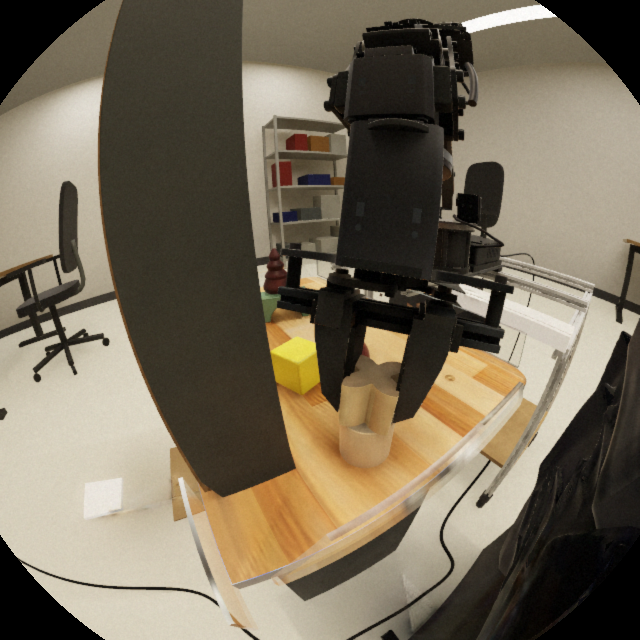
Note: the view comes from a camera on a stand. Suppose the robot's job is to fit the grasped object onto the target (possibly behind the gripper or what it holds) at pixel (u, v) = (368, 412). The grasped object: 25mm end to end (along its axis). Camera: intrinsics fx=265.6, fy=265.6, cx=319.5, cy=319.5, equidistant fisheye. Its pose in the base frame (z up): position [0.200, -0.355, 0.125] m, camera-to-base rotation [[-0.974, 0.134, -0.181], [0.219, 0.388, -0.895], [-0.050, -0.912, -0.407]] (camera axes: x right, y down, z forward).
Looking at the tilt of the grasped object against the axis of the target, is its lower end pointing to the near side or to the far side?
far side
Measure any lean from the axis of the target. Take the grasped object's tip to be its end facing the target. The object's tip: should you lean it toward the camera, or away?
toward
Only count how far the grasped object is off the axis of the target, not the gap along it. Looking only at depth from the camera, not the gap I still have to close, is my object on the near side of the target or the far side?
It's on the near side.
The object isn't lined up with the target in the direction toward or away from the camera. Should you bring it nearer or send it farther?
Farther
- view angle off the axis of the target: 46°
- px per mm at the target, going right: 2.0
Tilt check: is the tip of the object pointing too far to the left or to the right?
left
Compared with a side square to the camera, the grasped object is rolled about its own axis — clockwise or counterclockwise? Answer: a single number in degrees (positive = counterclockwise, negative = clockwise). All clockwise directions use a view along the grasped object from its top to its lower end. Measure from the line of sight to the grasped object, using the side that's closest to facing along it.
-4
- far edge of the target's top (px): (369, 394)
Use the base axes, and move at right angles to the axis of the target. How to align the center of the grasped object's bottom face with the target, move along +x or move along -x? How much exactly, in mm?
-x, 1 mm
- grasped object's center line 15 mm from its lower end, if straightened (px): (369, 389)
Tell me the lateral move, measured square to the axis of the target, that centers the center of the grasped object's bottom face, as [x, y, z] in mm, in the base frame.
[-0.9, -1.7, 0.0]
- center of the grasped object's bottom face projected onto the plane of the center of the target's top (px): (367, 415)
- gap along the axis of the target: 2 mm
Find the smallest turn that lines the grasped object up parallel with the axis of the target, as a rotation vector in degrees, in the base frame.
[4, 3, 0]
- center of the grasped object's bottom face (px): (367, 412)
